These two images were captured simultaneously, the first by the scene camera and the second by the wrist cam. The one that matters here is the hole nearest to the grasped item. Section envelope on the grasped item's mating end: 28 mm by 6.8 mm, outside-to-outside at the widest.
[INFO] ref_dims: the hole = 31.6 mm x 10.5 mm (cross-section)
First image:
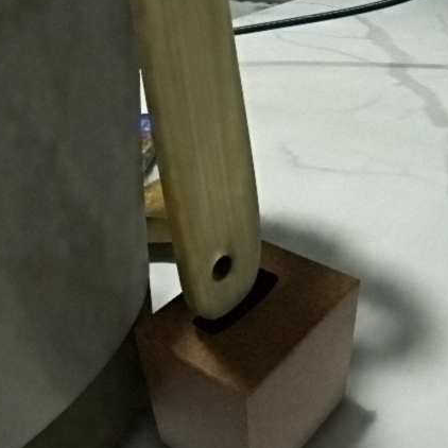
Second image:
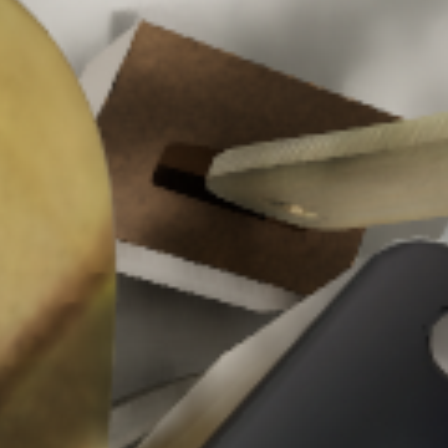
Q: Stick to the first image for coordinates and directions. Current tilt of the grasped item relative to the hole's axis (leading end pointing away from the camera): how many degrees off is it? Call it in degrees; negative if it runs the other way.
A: 3
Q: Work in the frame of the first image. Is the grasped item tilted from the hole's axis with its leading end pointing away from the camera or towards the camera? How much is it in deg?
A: 3° away
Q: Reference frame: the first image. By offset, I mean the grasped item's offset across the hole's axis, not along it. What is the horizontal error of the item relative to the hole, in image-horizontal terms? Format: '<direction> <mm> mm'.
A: left 3.2 mm
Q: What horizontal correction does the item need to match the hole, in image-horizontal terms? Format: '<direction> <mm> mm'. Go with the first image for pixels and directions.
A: right 3.2 mm
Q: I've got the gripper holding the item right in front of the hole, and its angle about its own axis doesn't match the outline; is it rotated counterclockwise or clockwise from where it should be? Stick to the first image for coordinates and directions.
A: It's rotated 3° clockwise from where it should be.
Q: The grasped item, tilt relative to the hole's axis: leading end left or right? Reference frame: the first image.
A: Right
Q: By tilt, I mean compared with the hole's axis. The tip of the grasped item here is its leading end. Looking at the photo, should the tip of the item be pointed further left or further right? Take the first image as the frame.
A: It should be pointed further left.
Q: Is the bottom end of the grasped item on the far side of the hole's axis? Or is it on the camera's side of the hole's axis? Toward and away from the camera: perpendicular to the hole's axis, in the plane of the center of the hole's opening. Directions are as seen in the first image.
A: Camera's side
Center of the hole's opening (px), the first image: [239, 300]
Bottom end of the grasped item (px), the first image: [228, 304]
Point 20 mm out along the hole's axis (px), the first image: [236, 244]
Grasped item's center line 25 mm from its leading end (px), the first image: [220, 236]
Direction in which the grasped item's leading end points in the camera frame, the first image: [0.09, 0.83, 0.54]
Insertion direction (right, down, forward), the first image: [0.06, 0.87, 0.50]
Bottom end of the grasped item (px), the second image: [254, 196]
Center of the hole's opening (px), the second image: [240, 184]
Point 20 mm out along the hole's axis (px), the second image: [269, 174]
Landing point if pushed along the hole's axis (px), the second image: [254, 196]
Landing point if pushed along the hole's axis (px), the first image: [228, 304]
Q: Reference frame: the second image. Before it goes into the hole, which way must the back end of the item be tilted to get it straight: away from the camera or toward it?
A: The back end must be tilted 3° toward the camera.
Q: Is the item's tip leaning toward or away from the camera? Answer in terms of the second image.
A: It's leaning toward the camera.
